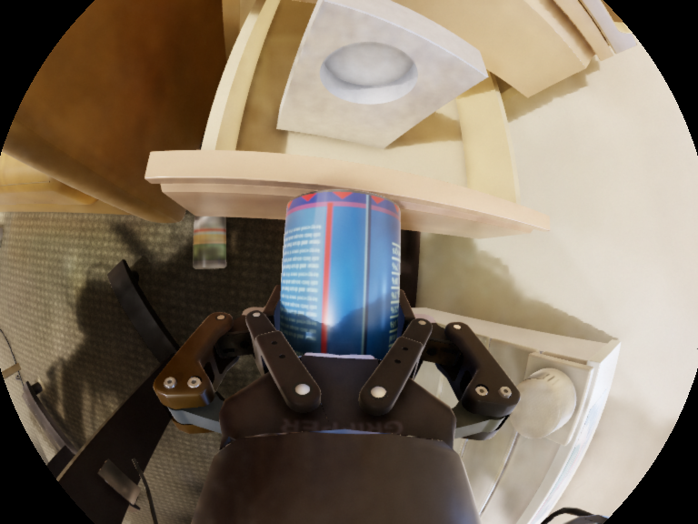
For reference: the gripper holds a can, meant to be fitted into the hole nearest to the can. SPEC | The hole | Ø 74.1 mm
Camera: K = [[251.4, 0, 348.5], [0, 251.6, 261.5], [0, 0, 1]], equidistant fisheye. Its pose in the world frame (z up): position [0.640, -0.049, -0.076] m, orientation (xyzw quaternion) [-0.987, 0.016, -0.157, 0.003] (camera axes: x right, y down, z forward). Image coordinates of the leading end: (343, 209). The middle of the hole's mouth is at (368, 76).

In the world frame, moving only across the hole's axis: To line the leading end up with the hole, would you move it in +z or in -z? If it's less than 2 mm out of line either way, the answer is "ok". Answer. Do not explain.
+z
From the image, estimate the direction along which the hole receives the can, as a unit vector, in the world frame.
[0.06, 1.00, 0.00]
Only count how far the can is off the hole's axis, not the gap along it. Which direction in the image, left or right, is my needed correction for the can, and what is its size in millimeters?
Right, 16 mm
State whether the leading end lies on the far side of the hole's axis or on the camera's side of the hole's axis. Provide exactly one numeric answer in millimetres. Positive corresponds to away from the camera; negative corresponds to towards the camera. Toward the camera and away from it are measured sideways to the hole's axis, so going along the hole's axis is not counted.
10
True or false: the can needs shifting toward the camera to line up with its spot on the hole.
True
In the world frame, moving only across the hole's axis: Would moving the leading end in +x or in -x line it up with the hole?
+x
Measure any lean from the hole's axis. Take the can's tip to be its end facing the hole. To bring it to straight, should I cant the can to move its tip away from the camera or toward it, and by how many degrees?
Tip toward the camera, 4.8°
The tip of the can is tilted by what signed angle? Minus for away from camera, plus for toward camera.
-4.8°
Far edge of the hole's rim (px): (366, 104)
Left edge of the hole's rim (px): (320, 77)
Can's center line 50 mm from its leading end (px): (340, 287)
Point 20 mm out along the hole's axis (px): (369, 95)
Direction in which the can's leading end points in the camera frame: [0.04, -0.99, 0.10]
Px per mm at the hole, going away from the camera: 0.8
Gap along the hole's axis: 106 mm
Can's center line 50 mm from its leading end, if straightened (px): (341, 287)
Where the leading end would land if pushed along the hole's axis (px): (348, 84)
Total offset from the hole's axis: 19 mm
